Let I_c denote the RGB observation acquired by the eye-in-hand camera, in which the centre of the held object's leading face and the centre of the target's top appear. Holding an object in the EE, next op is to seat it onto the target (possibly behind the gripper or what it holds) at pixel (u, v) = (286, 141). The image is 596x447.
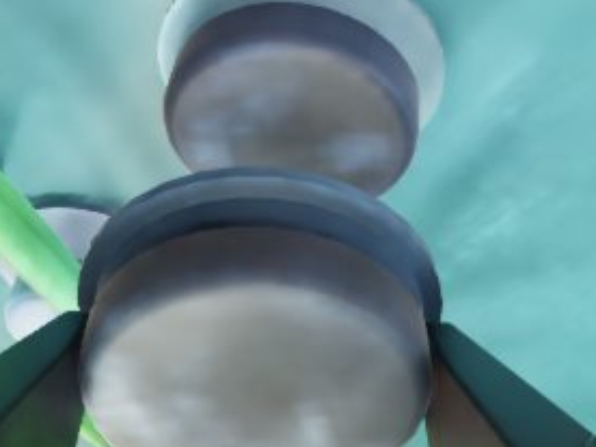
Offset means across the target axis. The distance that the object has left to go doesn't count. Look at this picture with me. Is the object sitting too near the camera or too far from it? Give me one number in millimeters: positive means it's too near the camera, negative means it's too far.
-4.5 mm

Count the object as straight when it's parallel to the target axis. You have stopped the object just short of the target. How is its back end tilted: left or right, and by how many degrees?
Right, 5°

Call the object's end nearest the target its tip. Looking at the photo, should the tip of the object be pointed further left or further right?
It should be pointed further right.

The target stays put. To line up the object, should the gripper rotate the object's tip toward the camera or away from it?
Rotate the tip 8° toward the camera.

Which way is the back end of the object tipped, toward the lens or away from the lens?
Toward the lens
